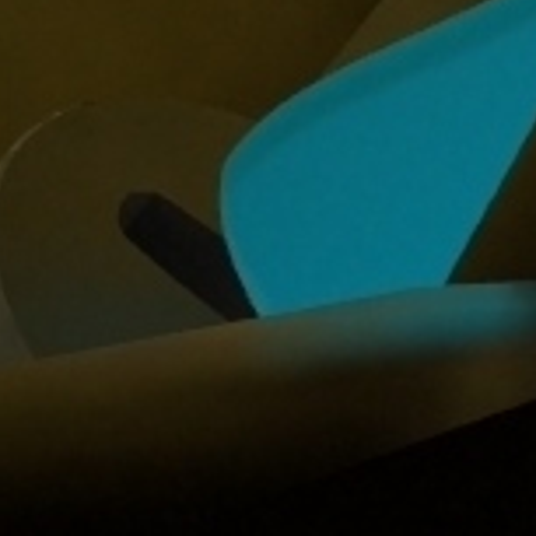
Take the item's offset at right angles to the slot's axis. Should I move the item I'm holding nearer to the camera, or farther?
I should move it farther.
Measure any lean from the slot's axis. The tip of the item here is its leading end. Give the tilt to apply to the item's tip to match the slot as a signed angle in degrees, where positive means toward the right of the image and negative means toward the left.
+18°
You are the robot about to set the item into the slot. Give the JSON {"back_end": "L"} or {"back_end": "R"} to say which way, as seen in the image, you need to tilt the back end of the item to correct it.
{"back_end": "L"}
